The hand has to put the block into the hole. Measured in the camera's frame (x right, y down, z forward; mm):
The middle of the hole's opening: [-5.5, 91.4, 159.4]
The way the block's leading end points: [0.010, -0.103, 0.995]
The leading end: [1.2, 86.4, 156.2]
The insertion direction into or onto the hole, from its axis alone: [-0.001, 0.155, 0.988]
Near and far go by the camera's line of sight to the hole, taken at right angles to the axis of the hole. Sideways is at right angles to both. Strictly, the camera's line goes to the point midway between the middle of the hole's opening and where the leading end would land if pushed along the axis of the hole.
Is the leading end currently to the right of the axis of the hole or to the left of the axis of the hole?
Right

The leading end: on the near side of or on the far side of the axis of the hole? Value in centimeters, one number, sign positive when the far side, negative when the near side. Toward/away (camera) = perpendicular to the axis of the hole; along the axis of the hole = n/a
-0.46

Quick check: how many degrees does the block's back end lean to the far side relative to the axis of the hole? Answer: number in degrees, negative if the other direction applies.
15
